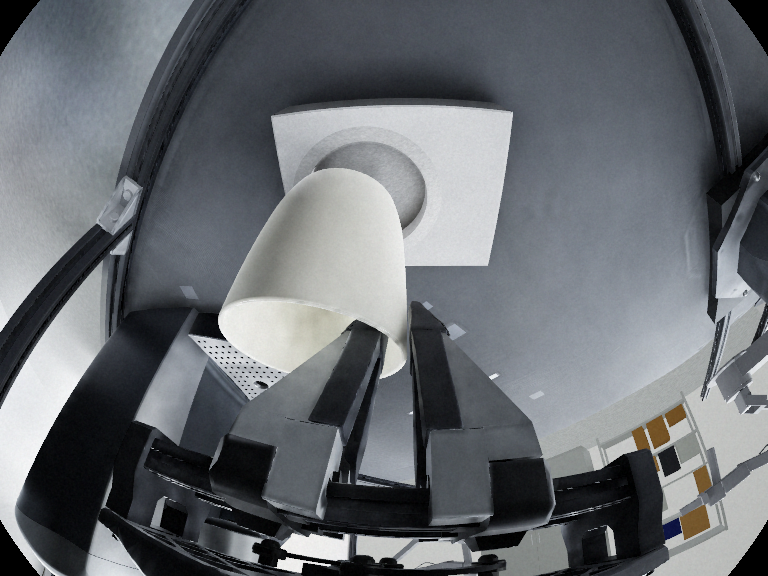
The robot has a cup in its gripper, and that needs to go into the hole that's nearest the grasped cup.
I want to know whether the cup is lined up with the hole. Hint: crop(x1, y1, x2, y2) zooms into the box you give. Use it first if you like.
crop(100, 20, 460, 380)
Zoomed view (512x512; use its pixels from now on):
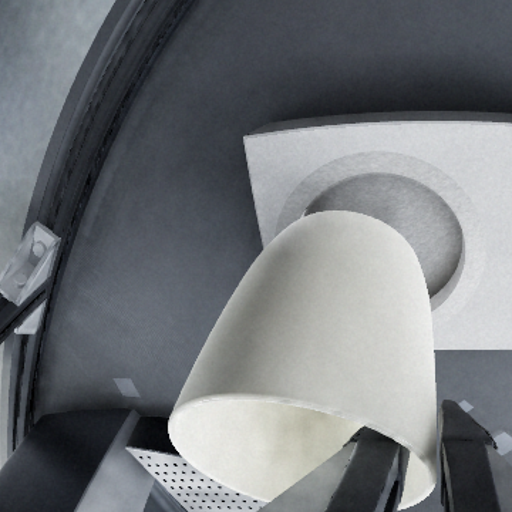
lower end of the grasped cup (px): (345, 270)
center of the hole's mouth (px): (378, 255)
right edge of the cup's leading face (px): (417, 285)
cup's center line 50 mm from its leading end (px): (320, 369)
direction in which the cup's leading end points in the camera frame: [0.08, -0.82, 0.57]
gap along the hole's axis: 6.7 mm
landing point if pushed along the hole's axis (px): (347, 262)
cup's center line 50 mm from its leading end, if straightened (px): (325, 344)

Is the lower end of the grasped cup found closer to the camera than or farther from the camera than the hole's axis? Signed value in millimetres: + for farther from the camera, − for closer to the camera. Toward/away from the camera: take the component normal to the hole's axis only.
6.1

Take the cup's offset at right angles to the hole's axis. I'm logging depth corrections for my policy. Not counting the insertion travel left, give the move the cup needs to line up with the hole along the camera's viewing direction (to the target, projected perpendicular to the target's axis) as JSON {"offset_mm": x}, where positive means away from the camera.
{"offset_mm": -6.1}

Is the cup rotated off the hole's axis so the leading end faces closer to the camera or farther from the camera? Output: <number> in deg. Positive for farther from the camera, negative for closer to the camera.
-14

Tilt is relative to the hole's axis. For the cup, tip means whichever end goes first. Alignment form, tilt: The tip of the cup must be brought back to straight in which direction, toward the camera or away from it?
The tip must be brought back 14° away from the camera.

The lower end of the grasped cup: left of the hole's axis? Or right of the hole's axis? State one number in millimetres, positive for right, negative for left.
-11.9

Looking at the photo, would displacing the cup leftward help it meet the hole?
No

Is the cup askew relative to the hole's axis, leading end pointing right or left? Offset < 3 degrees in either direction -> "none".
none
